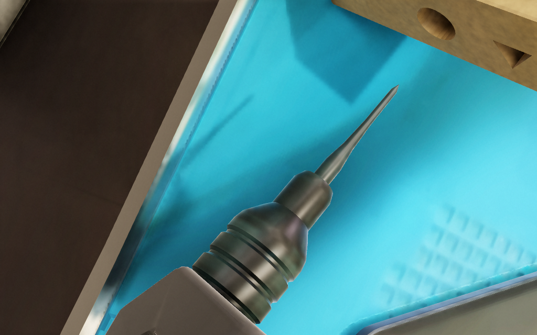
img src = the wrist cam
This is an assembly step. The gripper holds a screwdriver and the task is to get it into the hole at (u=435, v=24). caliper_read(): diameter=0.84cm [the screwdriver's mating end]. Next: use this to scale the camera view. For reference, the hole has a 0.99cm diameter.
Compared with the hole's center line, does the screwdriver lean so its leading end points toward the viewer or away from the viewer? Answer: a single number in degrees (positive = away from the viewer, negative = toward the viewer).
10

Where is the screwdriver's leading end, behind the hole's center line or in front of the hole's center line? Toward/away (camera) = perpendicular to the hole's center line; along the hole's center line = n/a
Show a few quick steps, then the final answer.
Leading end at (399, 84), hole at (435, 24)
Gap along the axis ≈ 19.8 mm
Pushed straight in, it lands at (457, 12)
Its miss has a component of 22.2 px toward the viewer
Scale that way ≈ 2.41 px/mm
Offset = 22.2 / 2.41 = 9.2 mm
=> in front

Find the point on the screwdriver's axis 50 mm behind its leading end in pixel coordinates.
(240, 277)

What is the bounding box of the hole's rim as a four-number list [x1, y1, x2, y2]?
[416, 7, 455, 39]
